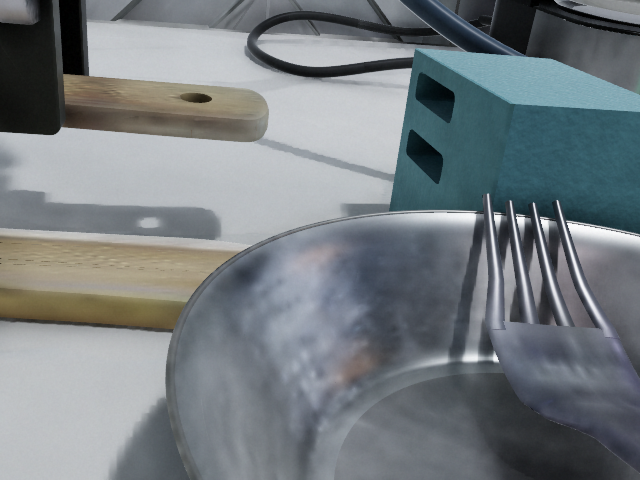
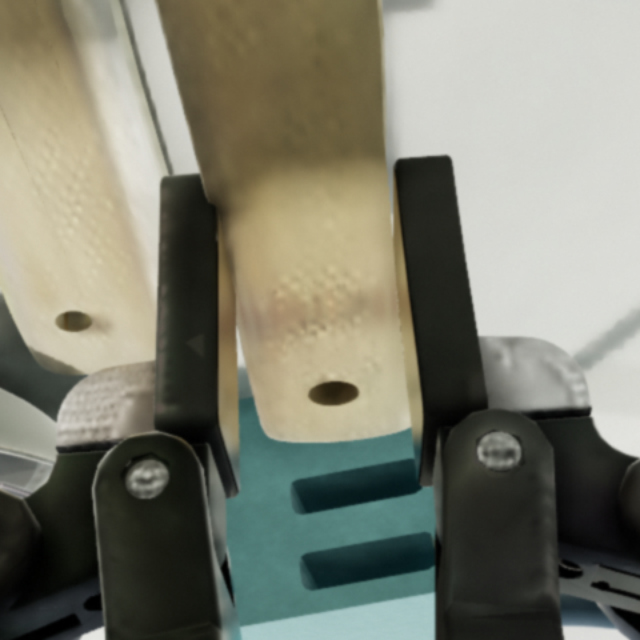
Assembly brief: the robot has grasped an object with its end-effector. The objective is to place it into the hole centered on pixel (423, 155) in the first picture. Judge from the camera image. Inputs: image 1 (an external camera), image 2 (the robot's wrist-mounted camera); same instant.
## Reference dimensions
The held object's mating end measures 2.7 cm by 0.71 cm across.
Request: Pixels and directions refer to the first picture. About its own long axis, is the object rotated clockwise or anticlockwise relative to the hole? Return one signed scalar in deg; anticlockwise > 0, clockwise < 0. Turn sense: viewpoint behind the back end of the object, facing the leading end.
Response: -4
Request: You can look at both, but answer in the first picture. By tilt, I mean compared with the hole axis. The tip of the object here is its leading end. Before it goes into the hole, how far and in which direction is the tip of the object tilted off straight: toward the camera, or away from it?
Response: 5° toward the camera
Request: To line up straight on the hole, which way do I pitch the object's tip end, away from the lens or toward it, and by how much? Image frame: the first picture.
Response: Away from the lens, 5°
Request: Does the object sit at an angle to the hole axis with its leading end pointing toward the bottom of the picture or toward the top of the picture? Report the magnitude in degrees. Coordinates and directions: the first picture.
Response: 1° down
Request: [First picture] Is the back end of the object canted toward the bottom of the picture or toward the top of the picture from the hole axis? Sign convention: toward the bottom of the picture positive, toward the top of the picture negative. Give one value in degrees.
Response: -1
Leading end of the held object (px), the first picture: (268,115)
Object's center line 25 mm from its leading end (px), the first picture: (172,108)
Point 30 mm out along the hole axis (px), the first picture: (319,150)
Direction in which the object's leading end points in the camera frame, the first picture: [0.99, 0.04, 0.16]
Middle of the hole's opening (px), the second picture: (356,486)
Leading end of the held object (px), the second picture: (343,427)
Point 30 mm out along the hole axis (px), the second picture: (332,425)
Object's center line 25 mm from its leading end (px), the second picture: (331,356)
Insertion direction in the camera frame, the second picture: [0.18, 0.46, 0.87]
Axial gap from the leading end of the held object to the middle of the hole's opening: 44.4 mm
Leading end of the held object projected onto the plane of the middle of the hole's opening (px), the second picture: (376,519)
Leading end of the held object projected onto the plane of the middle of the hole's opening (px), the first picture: (424,124)
